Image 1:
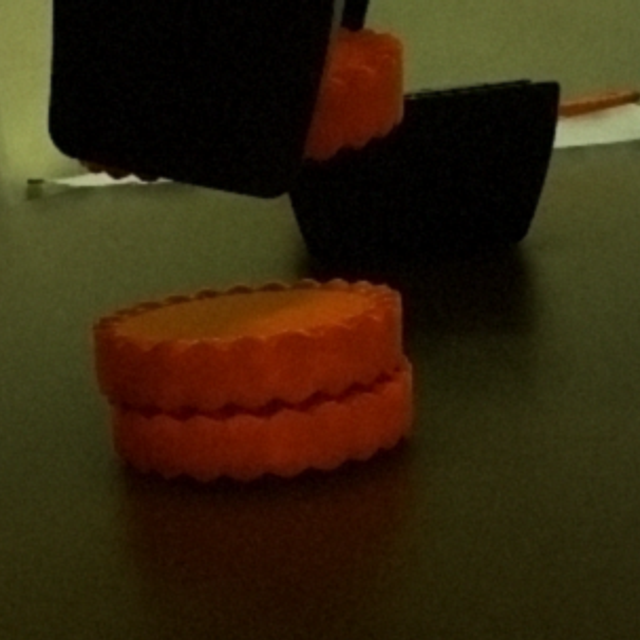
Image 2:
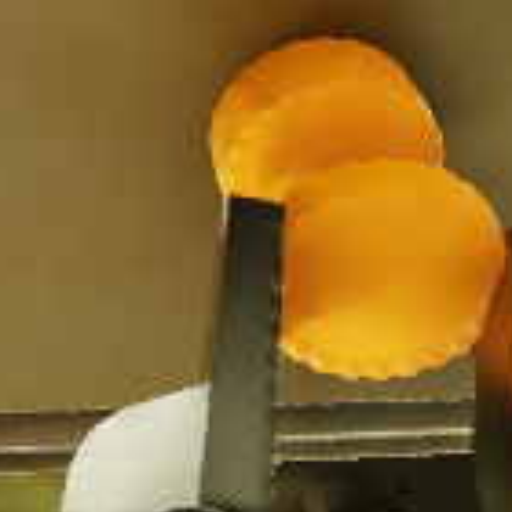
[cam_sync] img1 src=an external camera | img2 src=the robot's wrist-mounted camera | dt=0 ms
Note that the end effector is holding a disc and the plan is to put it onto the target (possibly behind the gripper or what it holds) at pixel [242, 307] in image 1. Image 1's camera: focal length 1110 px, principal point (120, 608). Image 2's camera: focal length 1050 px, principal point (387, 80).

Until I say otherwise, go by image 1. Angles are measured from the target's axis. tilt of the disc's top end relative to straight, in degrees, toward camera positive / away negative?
+10°

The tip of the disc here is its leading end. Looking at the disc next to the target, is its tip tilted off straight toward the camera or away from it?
Its tip is tilted off away from the camera.

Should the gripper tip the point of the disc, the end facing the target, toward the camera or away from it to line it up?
Toward the camera

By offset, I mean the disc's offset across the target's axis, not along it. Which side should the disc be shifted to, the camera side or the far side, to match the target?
The camera side, 1.8 mm.

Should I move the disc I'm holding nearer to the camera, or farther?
I should move it nearer.

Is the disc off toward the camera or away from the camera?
away from the camera

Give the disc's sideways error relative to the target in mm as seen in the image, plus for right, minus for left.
+0.6 mm

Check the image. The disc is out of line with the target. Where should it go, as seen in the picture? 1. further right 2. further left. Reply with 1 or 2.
2
